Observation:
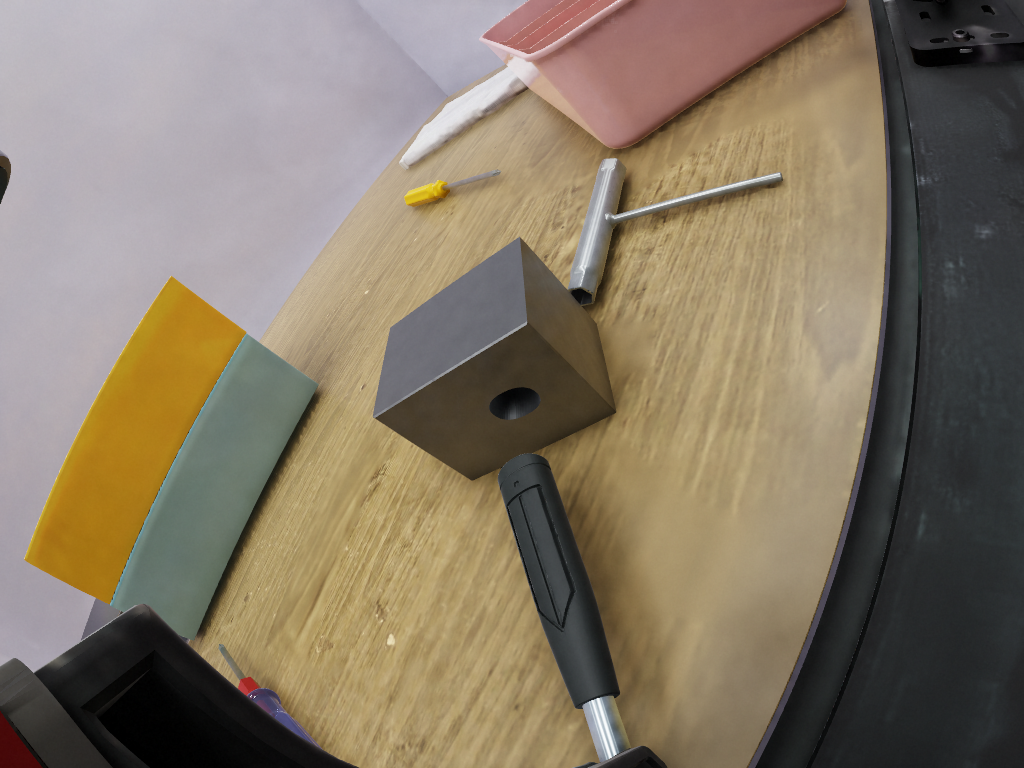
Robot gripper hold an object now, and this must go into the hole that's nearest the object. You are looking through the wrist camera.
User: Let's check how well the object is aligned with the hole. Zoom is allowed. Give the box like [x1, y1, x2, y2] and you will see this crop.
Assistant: [340, 340, 680, 680]
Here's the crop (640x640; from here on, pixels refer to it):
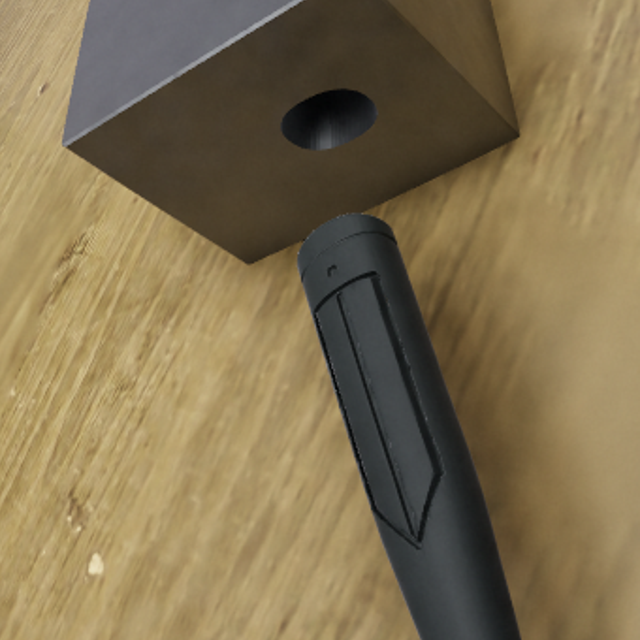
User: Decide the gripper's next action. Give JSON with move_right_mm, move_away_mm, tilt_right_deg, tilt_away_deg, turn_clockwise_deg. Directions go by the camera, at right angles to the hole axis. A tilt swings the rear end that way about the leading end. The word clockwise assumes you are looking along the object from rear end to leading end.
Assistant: {"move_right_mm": -1.3, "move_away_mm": -6.6, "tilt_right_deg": -11, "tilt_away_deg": 6, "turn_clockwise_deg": 0}
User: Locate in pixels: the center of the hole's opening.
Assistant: (328,120)
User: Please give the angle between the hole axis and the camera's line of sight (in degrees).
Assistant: 49 deg
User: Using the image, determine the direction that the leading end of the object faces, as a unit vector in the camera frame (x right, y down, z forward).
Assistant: [-0.22, -0.63, 0.74]
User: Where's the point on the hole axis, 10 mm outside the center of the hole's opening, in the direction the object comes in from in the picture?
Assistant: (330,161)
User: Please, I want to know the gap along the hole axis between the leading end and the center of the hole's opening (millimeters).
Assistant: 22.9 mm
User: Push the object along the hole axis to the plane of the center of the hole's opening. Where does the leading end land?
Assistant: (336,142)
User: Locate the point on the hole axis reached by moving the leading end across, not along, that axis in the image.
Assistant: (333,218)
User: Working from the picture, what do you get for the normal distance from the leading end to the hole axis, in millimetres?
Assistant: 6.8 mm
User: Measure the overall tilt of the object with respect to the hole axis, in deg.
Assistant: 13 deg
